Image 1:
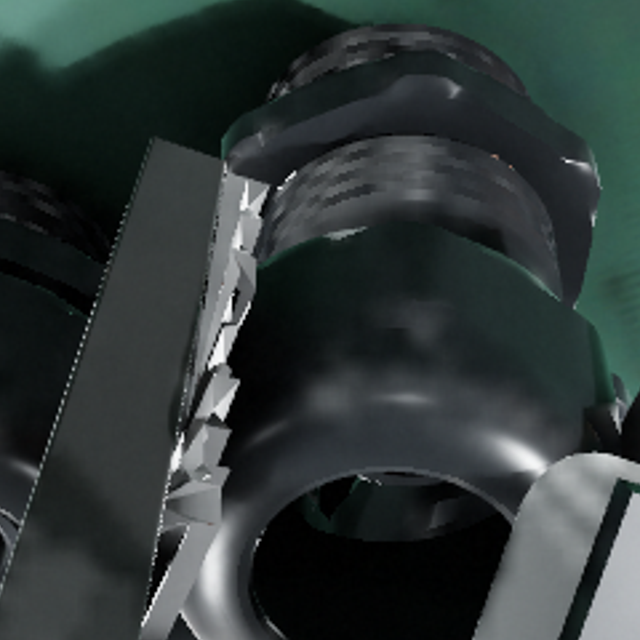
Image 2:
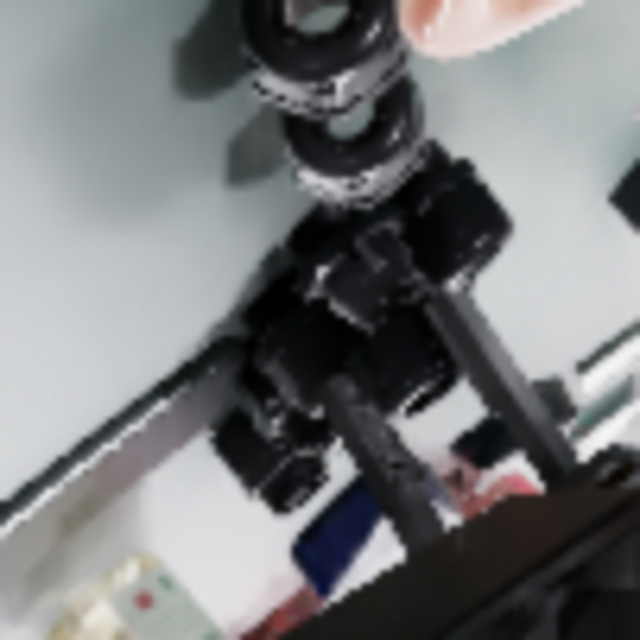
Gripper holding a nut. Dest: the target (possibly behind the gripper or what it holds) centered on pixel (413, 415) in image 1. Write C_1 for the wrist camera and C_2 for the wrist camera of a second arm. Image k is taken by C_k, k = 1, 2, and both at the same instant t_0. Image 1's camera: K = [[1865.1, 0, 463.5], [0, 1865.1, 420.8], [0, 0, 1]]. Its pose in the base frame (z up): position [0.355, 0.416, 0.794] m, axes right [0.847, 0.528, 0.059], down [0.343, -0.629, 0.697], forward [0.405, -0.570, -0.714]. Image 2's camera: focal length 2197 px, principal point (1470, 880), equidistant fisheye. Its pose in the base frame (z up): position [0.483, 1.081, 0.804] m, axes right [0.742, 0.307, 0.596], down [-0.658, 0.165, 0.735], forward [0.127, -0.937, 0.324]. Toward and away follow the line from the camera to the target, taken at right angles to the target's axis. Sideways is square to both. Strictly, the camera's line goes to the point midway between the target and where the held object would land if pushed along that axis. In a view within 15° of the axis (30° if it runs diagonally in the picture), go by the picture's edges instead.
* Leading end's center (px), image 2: (392, 333)
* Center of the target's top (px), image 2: (398, 312)
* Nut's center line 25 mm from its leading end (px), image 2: (429, 391)
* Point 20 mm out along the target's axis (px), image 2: (433, 355)
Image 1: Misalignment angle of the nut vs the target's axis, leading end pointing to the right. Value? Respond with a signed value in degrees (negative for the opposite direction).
+1.5
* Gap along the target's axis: 5.2 mm
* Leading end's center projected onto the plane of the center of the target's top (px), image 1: (388, 363)
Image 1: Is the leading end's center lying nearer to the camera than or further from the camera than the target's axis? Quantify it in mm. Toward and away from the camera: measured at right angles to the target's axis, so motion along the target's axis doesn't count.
Nearer, 7.2 mm
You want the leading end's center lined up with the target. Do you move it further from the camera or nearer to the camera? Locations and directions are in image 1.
Further
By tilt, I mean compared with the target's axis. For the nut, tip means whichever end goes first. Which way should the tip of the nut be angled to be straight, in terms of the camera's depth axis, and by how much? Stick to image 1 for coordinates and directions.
Toward the camera, 8.6°
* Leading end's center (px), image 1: (390, 400)
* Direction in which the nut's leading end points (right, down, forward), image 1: [-0.03, -0.58, 0.81]
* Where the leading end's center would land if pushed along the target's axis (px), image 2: (383, 322)
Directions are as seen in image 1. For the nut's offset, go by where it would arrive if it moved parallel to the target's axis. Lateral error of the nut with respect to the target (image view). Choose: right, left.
Left
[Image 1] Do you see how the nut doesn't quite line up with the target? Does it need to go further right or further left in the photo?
It needs to go further right.
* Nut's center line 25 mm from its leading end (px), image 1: (389, 574)
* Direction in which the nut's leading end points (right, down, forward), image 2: [-0.55, -0.81, -0.20]
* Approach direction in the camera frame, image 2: [-0.60, -0.73, -0.32]
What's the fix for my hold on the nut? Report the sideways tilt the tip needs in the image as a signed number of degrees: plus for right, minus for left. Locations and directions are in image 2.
-6.4°
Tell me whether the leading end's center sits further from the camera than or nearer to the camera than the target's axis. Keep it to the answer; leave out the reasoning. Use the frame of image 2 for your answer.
Nearer
